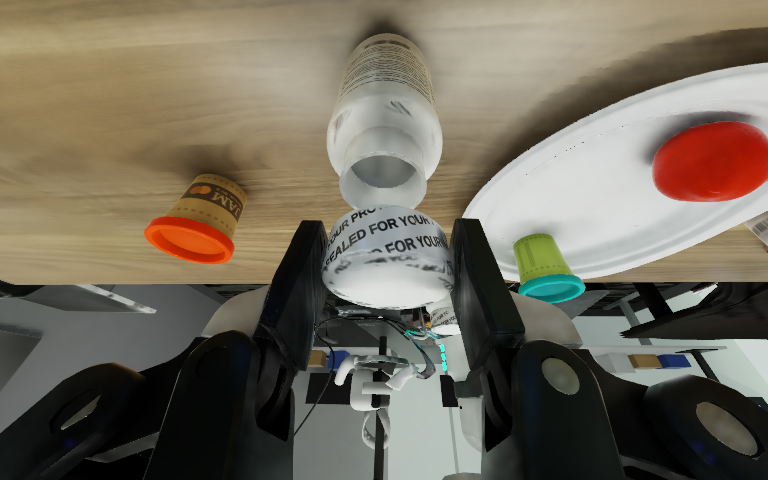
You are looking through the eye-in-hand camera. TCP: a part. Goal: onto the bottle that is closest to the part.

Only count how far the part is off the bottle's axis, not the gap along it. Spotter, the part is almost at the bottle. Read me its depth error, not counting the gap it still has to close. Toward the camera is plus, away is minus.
-7 mm
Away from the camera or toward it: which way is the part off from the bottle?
away
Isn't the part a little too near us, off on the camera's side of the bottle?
No
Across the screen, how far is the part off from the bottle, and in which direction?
2 mm to the right
